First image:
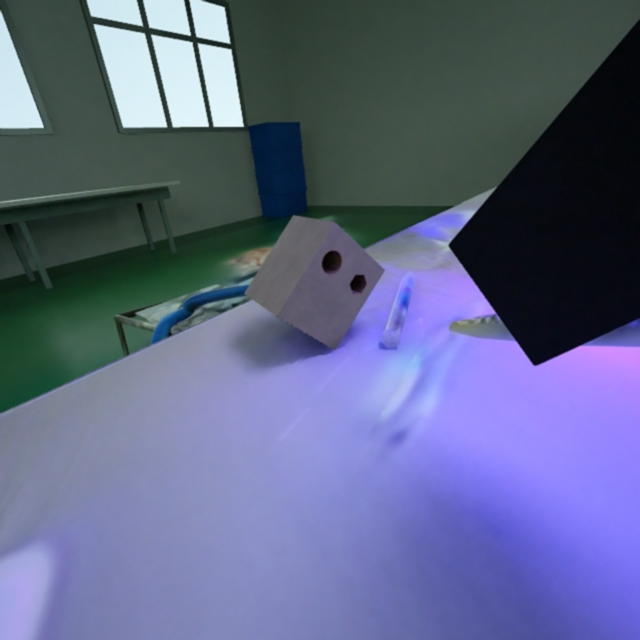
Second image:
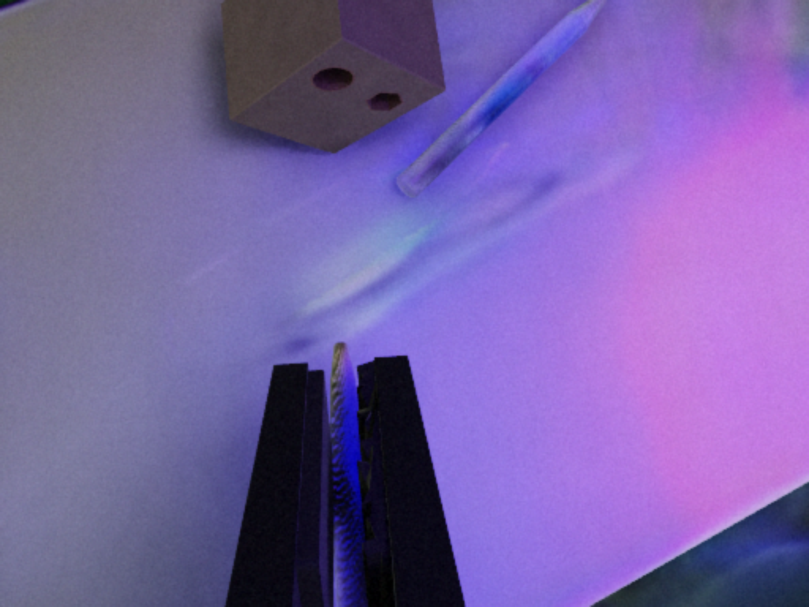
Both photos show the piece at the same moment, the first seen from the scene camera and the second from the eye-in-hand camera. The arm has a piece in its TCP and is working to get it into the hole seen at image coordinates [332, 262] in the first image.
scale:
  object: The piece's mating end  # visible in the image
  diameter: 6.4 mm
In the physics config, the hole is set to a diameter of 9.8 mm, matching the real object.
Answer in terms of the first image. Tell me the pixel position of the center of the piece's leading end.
[452, 328]
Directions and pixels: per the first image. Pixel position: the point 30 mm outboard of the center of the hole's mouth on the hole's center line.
[380, 278]
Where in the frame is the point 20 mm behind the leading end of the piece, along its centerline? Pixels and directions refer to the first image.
[523, 326]
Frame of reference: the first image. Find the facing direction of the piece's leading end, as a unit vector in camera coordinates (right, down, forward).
[-0.44, 0.04, 0.90]
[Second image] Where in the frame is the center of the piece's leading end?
[340, 343]
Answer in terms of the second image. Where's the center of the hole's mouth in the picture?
[332, 79]
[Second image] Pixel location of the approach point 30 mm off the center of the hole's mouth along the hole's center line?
[345, 193]
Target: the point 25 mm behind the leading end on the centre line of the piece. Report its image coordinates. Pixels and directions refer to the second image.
[347, 445]
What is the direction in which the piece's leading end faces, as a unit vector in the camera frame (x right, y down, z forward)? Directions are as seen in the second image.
[-0.11, -0.82, 0.56]
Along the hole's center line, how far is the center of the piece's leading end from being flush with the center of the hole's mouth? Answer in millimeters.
64.5 mm
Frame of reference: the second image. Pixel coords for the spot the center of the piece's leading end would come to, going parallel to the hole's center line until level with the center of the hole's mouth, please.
[313, 91]
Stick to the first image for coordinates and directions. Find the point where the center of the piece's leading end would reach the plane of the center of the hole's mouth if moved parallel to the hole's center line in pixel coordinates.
[322, 276]
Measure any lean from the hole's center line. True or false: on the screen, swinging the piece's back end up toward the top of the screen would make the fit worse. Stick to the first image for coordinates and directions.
True
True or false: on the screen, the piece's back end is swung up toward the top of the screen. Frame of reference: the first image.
True
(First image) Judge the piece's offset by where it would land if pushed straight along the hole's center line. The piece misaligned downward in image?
Yes
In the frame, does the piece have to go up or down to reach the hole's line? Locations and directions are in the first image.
It has to go up in the frame.
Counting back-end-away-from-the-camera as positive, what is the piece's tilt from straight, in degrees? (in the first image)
-12 degrees
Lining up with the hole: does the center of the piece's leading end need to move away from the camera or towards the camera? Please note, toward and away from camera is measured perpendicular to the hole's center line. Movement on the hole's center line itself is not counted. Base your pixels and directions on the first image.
away
